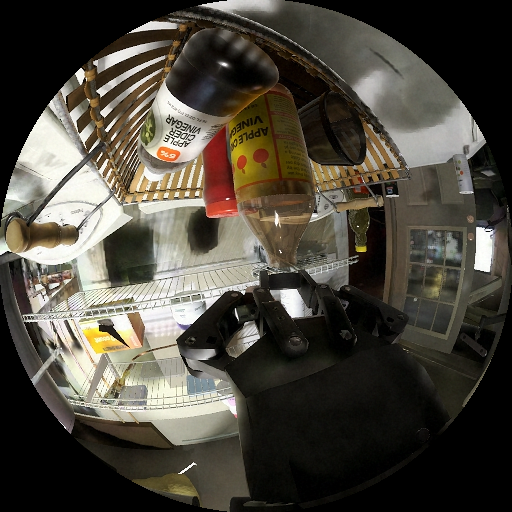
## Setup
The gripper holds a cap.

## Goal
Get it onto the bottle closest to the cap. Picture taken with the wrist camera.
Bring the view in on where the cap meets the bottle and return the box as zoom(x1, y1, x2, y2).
zoom(230, 240, 330, 340)
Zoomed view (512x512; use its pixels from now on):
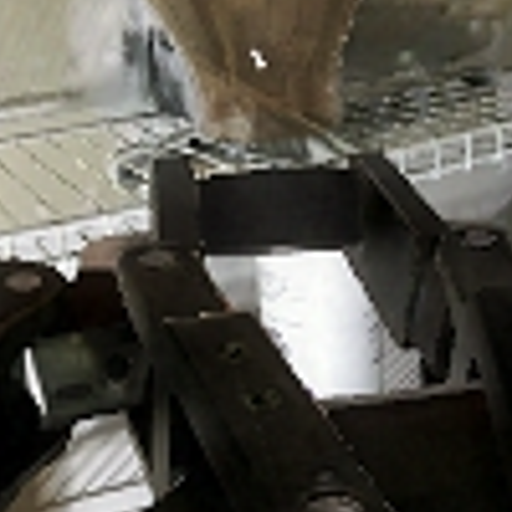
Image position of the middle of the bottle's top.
(269, 125)
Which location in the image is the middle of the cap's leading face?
(276, 175)
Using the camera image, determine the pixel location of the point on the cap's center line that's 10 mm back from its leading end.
(279, 231)
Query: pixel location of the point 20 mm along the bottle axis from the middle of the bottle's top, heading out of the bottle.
(275, 231)
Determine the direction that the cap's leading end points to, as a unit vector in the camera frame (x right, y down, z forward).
[-0.04, -0.98, 0.20]
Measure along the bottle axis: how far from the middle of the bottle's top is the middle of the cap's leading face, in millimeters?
8.4 mm
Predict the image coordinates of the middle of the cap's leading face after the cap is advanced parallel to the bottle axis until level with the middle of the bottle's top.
(273, 128)
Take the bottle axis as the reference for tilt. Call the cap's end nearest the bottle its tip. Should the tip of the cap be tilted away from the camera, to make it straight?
No
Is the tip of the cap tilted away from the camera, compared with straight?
Yes
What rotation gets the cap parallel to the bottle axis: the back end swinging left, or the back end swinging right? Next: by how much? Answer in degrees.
0 degrees
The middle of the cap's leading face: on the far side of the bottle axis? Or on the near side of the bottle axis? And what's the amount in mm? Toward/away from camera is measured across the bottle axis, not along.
Can't tell exactly from this view: somewhere between 15.0 mm to the near side and 3.0 mm to the far side. I'd look again from closer, or from another side.
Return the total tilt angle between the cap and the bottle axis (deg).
20
